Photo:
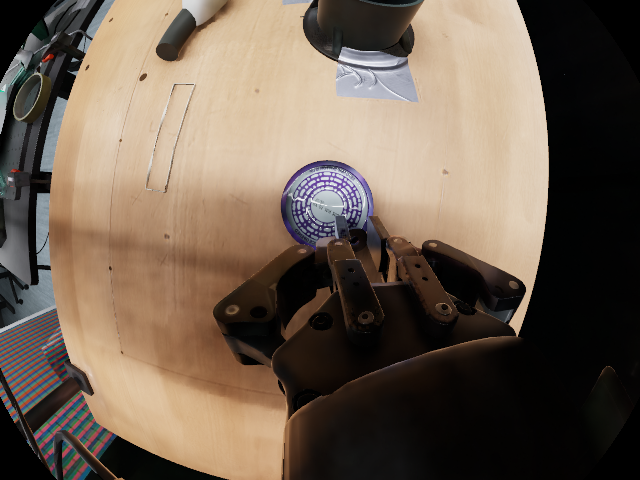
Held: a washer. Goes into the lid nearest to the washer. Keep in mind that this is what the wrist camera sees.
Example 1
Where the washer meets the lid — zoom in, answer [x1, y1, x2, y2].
[230, 120, 440, 330]
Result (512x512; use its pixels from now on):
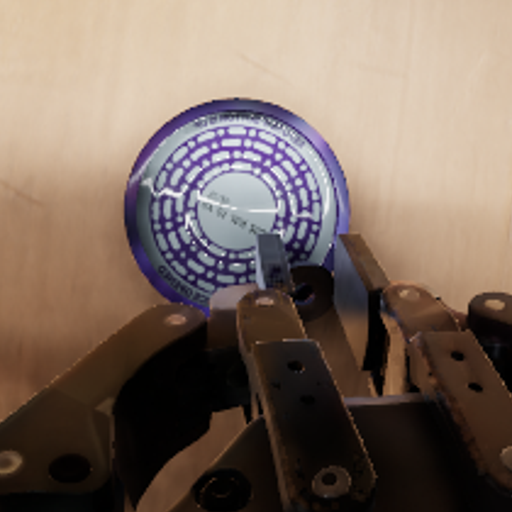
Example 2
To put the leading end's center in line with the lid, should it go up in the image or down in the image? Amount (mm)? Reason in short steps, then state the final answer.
Leading end at [302, 291], lid at [237, 210]
Gap along the axis ≈ 5.0 mm
Pushed straight in, it lands at [299, 289]
Its miss has a component of 78.4 px down in the image
Scale that way ≈ 3.41 px/mm
Offset = 78.4 / 3.41 = 23.0 mm
Answer: 23.0 mm up
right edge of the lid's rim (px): [338, 211]
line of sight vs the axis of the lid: 3°
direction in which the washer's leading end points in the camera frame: [-0.04, -0.54, 0.84]
